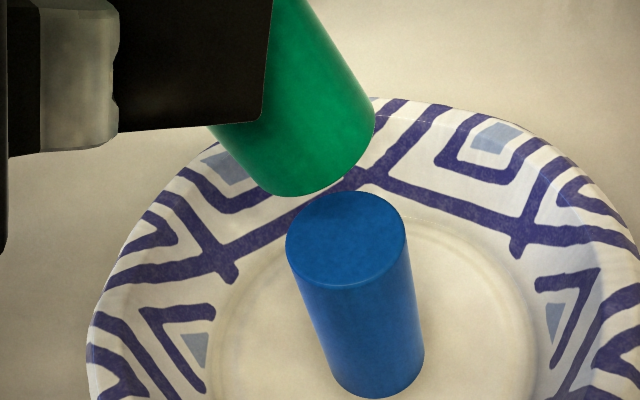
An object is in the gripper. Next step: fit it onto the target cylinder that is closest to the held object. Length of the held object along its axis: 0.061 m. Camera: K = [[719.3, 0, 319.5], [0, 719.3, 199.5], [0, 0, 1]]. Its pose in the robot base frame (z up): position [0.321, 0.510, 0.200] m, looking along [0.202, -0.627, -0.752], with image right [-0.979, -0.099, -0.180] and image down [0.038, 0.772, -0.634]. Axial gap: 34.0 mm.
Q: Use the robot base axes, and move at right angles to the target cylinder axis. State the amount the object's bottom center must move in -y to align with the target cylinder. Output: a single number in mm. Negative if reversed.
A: 2
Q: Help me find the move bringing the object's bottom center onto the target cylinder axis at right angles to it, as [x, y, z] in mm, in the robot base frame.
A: [-0.8, -1.7, 0.0]
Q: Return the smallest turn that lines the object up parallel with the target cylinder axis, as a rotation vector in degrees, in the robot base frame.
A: [3, -17, 0]
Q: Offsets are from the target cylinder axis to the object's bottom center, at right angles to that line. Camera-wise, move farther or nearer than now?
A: Farther
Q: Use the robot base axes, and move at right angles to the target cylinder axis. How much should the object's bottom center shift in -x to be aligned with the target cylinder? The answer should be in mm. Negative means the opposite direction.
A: 1
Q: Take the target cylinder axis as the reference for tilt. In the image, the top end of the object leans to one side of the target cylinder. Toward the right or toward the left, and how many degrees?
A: Toward the left, 17°
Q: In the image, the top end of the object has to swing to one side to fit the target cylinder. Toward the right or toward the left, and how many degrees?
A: Toward the right, 17°
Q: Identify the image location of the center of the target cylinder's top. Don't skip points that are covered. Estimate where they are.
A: (343,235)
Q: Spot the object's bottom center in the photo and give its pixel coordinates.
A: (313,141)
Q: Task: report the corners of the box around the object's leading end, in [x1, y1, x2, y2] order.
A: [253, 88, 377, 199]
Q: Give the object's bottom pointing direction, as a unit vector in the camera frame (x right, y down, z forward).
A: [0.46, 0.55, 0.69]
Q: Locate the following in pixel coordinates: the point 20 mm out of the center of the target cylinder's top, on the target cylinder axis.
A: (329,180)
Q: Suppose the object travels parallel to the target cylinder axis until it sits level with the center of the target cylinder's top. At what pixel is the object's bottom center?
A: (339,240)
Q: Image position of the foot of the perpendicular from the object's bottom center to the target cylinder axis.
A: (317,135)
